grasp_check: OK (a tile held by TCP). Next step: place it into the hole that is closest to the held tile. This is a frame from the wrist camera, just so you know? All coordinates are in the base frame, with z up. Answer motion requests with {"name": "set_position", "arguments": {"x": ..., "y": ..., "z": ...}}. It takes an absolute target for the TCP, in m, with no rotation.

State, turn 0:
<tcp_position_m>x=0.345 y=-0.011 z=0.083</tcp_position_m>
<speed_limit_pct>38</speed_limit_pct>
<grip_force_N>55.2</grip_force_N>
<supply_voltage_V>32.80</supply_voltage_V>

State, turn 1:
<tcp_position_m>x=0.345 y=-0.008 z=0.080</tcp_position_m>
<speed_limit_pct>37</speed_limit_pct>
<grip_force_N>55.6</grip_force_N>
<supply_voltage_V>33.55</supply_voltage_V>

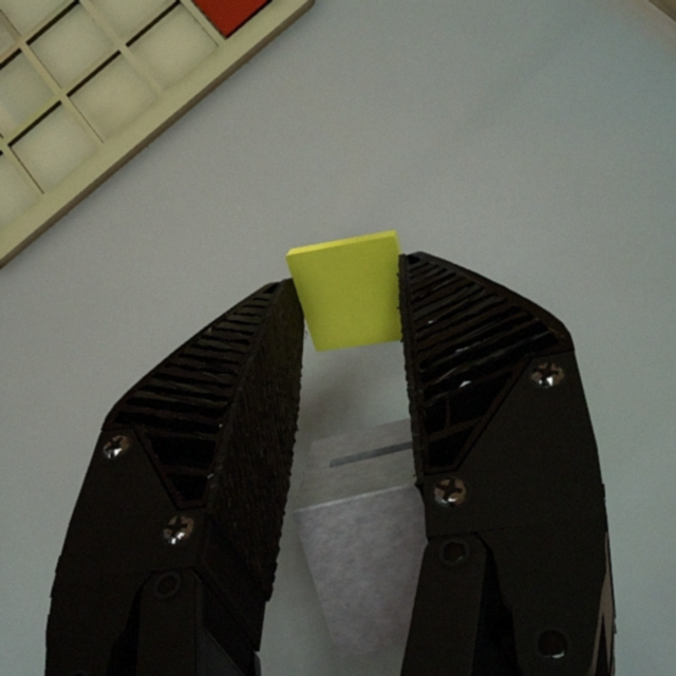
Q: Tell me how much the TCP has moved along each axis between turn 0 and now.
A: x=0.000 y=0.003 z=-0.003
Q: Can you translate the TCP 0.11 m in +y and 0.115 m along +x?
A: {"name": "set_position", "arguments": {"x": 0.460, "y": 0.102, "z": 0.080}}
